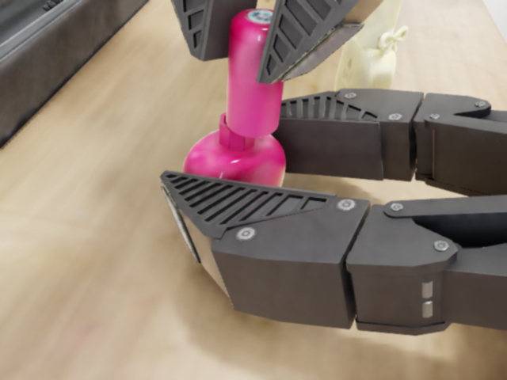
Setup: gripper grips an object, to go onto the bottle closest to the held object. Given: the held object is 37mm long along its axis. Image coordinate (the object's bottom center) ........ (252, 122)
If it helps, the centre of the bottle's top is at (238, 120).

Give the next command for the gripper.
Shift the object 5 mm left and 3 mm away from the camera. Then push it straight on.
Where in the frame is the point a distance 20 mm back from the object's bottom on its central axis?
(256, 69)
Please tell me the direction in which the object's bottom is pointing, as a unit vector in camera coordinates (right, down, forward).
[-0.07, 0.70, 0.71]
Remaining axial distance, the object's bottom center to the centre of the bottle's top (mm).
2 mm
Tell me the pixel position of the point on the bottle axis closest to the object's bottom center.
(238, 116)
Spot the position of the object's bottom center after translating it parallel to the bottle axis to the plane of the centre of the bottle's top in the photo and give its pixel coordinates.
(251, 126)
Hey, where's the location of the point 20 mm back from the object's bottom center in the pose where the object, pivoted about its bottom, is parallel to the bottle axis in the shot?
(256, 69)
